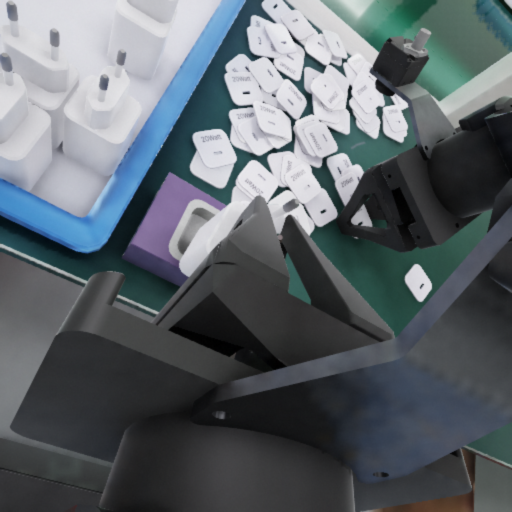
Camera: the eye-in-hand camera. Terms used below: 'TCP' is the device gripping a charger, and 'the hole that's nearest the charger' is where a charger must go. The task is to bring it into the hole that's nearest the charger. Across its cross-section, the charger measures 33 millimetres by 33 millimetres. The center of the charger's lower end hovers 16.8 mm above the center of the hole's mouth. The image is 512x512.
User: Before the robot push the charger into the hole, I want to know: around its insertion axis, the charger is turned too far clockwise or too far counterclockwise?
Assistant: Too far clockwise
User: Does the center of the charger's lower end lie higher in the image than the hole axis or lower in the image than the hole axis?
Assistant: lower
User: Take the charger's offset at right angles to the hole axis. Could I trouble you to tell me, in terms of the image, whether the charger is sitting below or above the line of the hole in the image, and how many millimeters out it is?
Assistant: Below, 18 mm
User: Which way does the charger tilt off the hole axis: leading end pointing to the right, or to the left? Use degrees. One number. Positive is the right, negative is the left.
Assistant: 0
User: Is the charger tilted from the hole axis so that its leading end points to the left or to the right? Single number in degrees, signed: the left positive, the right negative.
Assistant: 0
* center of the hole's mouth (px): (209, 239)
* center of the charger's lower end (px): (213, 260)
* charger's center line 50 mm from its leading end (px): (253, 238)
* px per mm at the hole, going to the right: 1.5
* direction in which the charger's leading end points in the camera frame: [-0.47, 0.21, 0.86]
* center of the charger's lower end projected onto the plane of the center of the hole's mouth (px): (203, 266)
